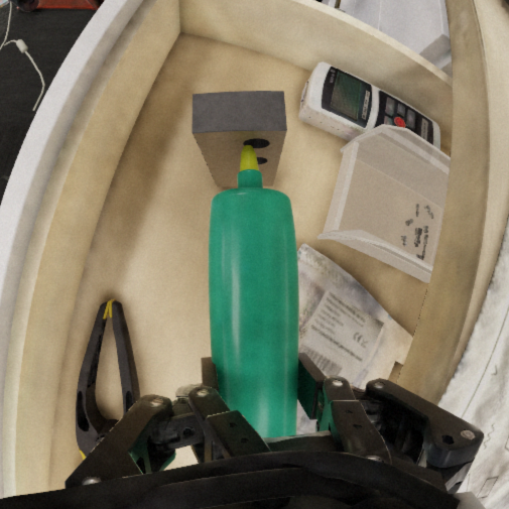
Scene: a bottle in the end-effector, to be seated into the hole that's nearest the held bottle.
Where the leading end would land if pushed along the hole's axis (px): [247, 142]
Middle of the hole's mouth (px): [256, 143]
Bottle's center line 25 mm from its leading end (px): [250, 187]

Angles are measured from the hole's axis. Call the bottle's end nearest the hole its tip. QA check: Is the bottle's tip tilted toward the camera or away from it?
The tip is tilted 5° away from the camera.

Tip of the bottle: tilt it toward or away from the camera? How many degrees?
Toward, 5°
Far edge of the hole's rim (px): [256, 148]
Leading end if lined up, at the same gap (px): [256, 148]
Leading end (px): [247, 146]
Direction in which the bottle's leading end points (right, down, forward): [-0.03, -1.00, -0.02]
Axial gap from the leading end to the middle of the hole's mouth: 2.8 mm
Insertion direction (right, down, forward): [-0.01, -0.99, -0.11]
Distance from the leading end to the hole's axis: 5.3 mm
